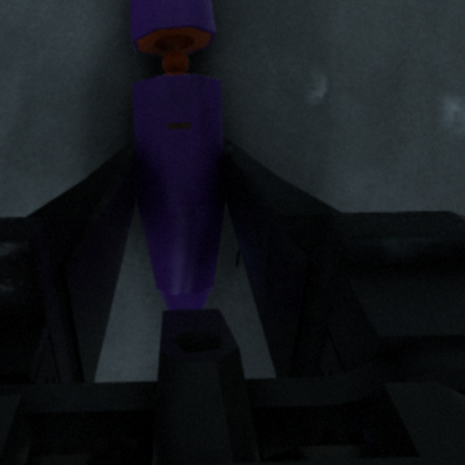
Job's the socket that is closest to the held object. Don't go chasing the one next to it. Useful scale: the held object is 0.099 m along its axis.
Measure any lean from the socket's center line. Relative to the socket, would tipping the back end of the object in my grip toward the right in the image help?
Yes

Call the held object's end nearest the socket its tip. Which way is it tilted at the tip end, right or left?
right
